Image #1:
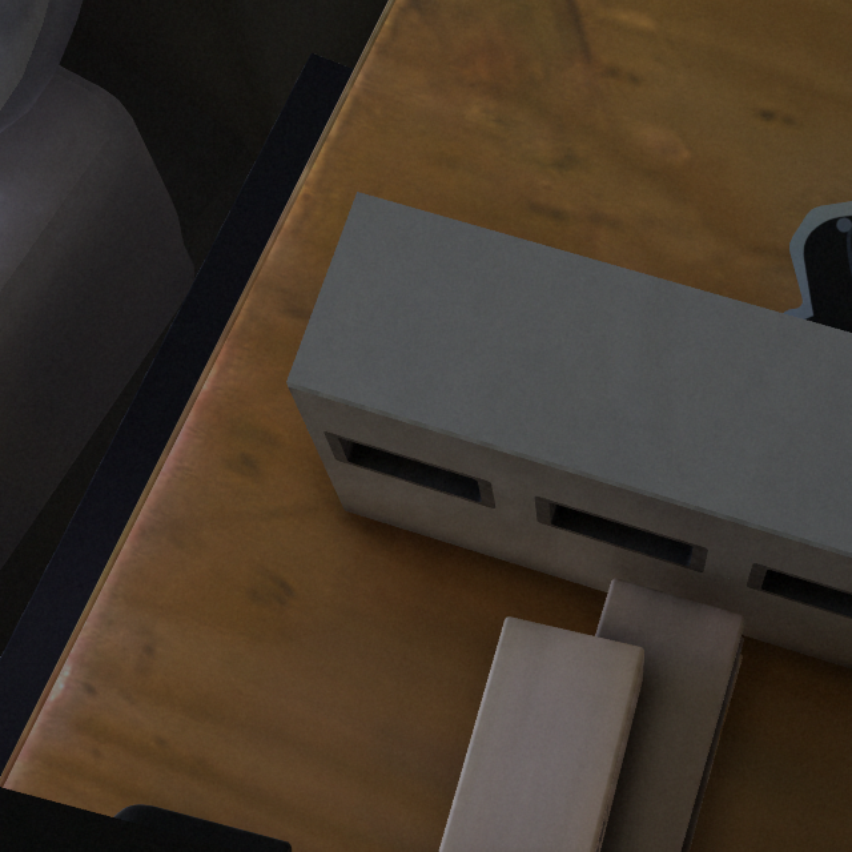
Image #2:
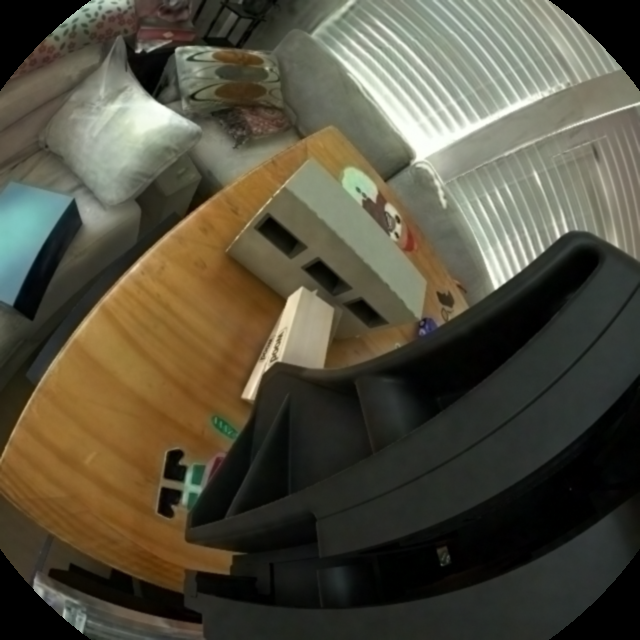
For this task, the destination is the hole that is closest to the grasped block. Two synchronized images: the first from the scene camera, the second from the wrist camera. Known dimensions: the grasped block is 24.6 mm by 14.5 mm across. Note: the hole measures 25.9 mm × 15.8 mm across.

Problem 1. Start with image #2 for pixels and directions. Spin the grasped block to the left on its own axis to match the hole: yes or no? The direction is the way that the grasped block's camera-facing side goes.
no

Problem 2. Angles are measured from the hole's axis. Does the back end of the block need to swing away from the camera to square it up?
Yes

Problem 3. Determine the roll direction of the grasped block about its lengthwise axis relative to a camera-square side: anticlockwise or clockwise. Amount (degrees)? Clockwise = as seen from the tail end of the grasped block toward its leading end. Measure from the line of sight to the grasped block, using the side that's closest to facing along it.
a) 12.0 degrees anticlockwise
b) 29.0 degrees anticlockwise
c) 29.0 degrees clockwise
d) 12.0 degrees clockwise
c

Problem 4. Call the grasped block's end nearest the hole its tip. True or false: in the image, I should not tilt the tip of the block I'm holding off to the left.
True

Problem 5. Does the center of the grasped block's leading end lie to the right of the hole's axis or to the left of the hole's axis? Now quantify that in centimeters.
0.19 cm left

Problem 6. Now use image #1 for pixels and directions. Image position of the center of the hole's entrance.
(620, 535)

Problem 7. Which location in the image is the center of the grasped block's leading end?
(575, 646)

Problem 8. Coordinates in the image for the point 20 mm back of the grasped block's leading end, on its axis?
(547, 752)

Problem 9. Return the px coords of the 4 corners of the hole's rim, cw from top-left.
(548, 501), (693, 546), (689, 567), (550, 524)

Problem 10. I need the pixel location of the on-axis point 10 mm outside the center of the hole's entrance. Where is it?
(603, 588)

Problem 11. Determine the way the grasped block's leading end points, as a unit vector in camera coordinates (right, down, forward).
[0.27, -0.85, 0.45]

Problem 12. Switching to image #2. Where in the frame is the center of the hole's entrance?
(326, 277)

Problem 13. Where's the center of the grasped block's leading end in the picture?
(311, 302)

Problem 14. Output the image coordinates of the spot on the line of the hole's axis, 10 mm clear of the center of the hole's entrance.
(321, 289)

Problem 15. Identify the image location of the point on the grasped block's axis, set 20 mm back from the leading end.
(304, 329)

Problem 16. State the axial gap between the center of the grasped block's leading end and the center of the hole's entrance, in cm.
2.12

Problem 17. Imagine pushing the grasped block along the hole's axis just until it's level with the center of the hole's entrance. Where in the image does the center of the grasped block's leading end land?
(323, 276)

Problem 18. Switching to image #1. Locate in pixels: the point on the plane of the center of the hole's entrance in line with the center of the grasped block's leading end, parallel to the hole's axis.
(611, 533)

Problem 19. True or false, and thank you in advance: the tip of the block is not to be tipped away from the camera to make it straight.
True

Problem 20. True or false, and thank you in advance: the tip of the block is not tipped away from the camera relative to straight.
False

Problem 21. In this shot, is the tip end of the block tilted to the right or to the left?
It's tilted to the left.

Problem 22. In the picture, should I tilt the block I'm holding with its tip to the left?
No

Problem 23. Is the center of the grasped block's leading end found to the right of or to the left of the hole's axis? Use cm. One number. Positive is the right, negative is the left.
-0.15

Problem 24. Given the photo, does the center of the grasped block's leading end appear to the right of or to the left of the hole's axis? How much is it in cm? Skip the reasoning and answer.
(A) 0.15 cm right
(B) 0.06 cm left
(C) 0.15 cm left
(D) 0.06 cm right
C
